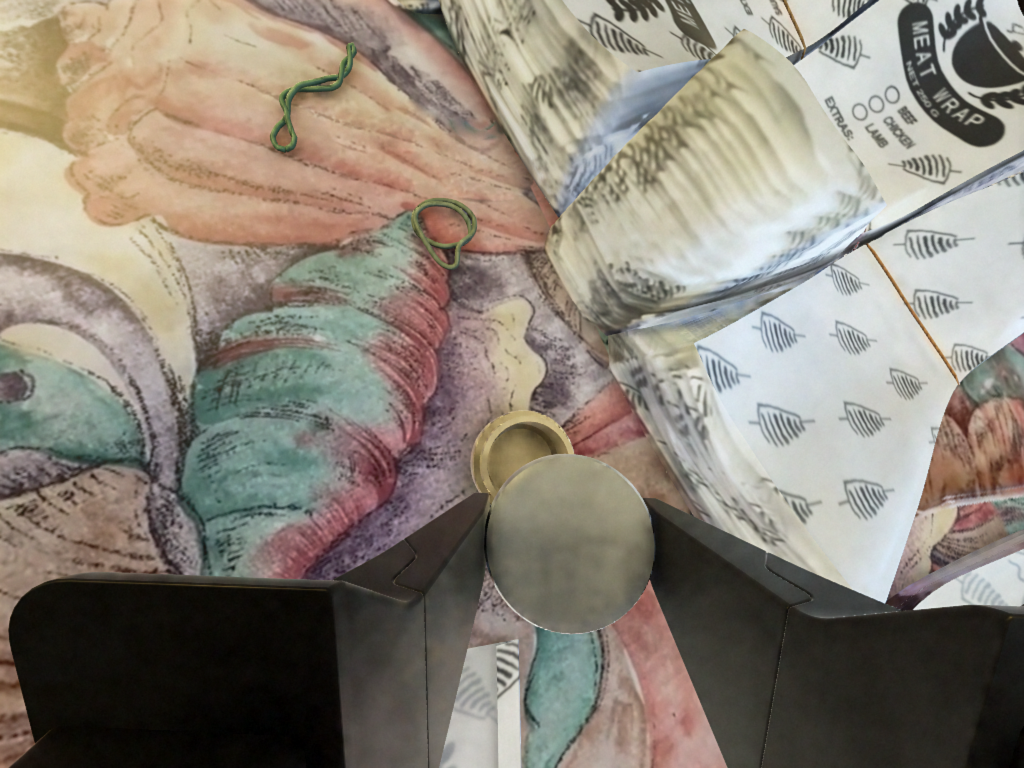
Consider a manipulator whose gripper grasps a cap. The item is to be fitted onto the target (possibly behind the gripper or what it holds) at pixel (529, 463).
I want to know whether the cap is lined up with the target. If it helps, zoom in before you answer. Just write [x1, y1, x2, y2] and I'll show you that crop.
[410, 340, 720, 650]
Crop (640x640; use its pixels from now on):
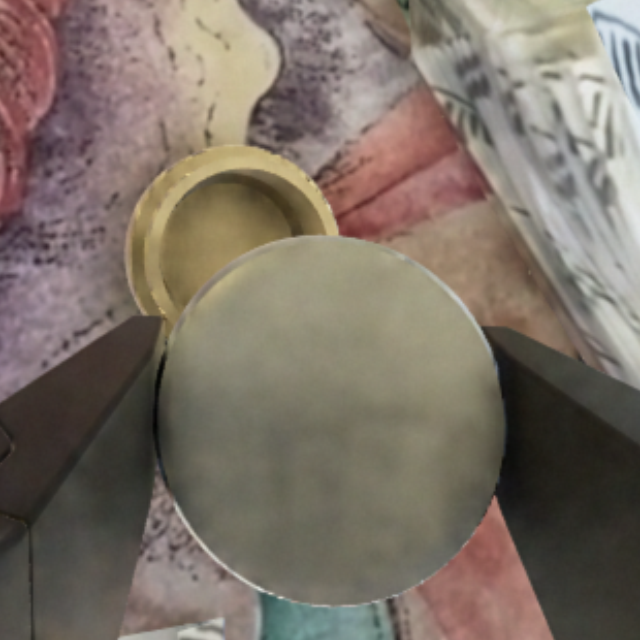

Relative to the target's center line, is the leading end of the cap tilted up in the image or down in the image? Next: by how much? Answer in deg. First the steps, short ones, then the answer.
Leading end at [321, 402]
10 mm back along its center line: [332, 421]
If it were straight, that would be at [350, 421]
The difference has a component of 0.6 px up in the image
At about 9.77 px/mm, that's 0.6 / 9.77 = 0.1 mm
Its back end leans asin(0.1 / 10) = 1° that way, so its leading end points down in the image
Answer: 1° down

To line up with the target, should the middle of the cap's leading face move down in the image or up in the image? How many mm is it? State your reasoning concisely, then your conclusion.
Leading end at [321, 402], target at [245, 255]
Gap along the axis ≈ 40.3 mm
Pushed straight on, it lands at [249, 351]
Its miss has a component of 96.0 px down in the image
Scale that way ≈ 6.09 px/mm
Offset = 96.0 / 6.09 = 15.8 mm
Answer: 15.8 mm up

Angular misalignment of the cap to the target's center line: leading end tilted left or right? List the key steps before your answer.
Leading end at [321, 402]
10 mm back along its center line: [332, 421]
If it were straight, that would be at [350, 421]
The difference has a component of 17.4 px left
At about 8.91 px/mm, that's 17.4 / 8.91 = 2.0 mm
Its back end leans asin(2.0 / 10) = 12° that way, so its leading end points right
Answer: right

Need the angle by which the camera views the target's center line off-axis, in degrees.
12

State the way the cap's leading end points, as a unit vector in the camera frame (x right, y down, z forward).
[0.02, 0.17, 0.99]
